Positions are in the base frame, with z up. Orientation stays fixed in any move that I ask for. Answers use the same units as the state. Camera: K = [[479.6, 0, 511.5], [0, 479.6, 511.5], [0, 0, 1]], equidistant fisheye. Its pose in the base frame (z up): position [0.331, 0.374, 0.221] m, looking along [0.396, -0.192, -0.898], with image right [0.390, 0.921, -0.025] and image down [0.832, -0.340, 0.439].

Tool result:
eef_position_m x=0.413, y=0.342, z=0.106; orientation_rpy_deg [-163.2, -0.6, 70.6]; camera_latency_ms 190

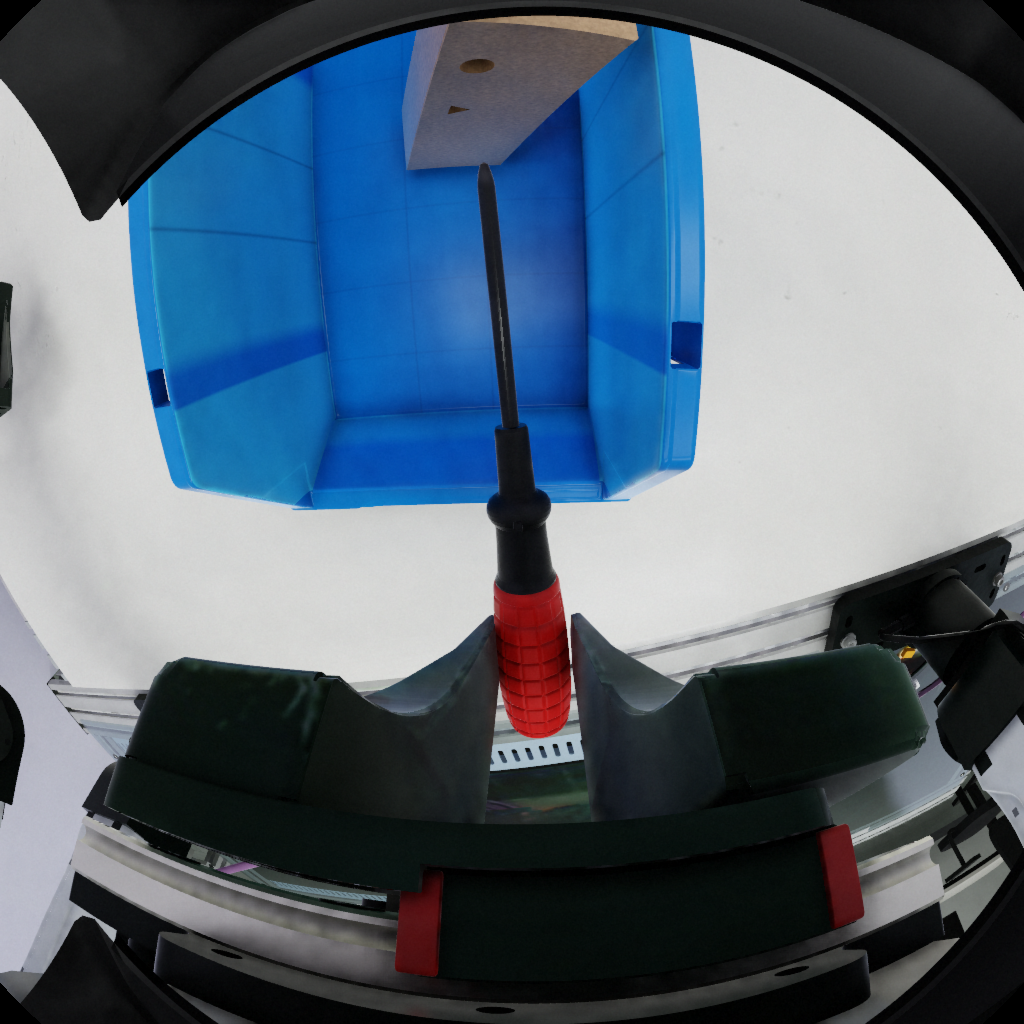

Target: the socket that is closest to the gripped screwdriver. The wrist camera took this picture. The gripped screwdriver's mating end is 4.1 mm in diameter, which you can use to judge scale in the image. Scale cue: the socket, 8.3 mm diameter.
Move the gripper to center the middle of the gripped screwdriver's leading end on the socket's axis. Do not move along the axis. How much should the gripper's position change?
x=0.000, y=0.001, z=0.000

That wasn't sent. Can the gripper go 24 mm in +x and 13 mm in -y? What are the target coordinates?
x=0.437, y=0.329, z=0.106
